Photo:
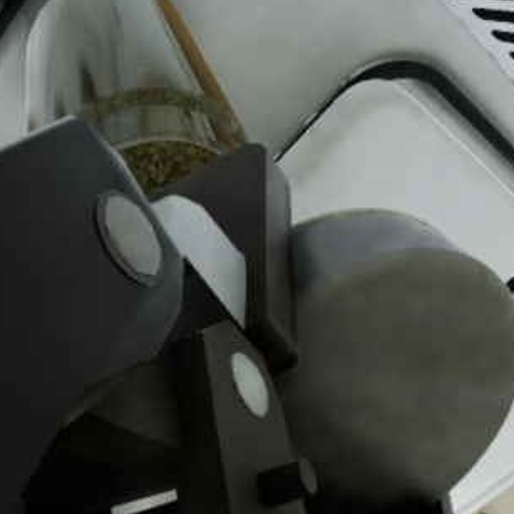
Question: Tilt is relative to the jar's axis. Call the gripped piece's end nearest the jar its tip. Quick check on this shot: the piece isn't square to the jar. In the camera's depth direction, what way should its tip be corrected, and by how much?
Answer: Toward the camera, 14.8°
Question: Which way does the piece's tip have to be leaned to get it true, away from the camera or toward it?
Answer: Toward
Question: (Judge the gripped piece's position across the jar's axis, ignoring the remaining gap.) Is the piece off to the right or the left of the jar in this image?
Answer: The right
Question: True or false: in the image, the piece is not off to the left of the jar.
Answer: True
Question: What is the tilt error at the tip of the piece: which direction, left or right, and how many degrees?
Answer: Left, 7.9°
